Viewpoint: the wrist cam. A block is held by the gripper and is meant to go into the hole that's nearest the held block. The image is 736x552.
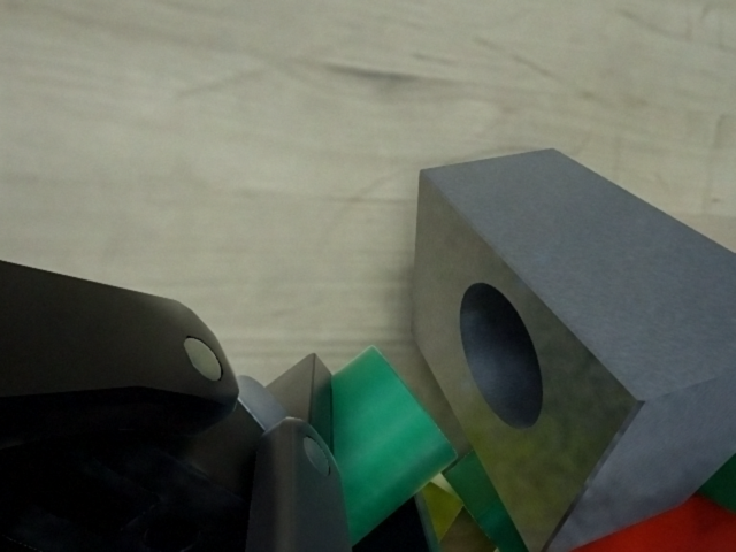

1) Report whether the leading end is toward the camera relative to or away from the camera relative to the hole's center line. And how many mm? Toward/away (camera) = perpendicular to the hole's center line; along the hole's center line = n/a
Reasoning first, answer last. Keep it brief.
Leading end at (413, 398), hole at (494, 354)
Gap along the axis ≈ 18.1 mm
Pushed straight in, it lands at (486, 377)
Its miss has a component of 15.4 px away from the camera
Scale that way ≈ 1.93 px/mm
Offset = 15.4 / 1.93 = 8.0 mm
Final answer: Away, 8.0 mm
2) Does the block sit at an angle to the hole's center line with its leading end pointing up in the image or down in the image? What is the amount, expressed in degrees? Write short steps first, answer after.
Leading end at (413, 398)
10 mm back along its center line: (378, 426)
If it were straight, that would be at (370, 410)
The difference has a component of 18.2 px down in the image
At about 4.81 px/mm, that's 18.2 / 4.81 = 3.8 mm
Its back end leans asin(3.8 / 10) = 22° that way, so its leading end points up in the image
Final answer: Up, 22°
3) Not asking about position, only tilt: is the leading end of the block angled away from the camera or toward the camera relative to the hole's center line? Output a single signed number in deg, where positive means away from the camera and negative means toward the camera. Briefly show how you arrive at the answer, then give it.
If it were straight, the block would be seen about 76° from end-on
It's seen about 89° from end-on
Its back end leans 89 - 76 = 13° away from the camera, so its leading end points toward the camera
Final answer: -13
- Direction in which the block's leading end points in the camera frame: [0.79, -0.60, 0.11]
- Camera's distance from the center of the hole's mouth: 9.6 cm
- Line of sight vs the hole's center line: 64°
